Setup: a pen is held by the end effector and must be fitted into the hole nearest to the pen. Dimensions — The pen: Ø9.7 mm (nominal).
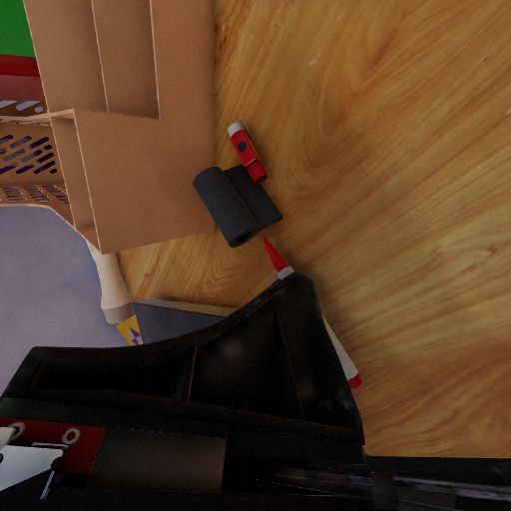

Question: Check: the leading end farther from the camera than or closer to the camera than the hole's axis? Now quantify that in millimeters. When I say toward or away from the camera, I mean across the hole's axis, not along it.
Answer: Farther, 3.9 mm
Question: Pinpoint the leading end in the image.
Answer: (263, 238)
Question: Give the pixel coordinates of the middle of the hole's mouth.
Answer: (244, 237)
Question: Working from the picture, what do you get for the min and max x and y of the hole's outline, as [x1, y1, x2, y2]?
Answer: [236, 231, 253, 242]
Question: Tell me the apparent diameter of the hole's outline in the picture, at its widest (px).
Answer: 19 px
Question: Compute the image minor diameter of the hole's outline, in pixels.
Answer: 6 px
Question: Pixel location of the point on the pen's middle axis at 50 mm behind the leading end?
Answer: (307, 308)
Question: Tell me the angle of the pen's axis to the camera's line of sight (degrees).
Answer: 72°
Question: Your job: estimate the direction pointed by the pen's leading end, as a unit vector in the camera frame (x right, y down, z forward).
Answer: [-0.50, -0.82, 0.27]
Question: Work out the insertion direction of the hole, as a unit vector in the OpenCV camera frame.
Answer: [-0.52, -0.82, 0.24]
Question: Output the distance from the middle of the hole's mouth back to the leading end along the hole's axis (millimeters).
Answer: 6.1 mm
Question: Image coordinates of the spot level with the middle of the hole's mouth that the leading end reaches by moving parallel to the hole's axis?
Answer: (258, 230)
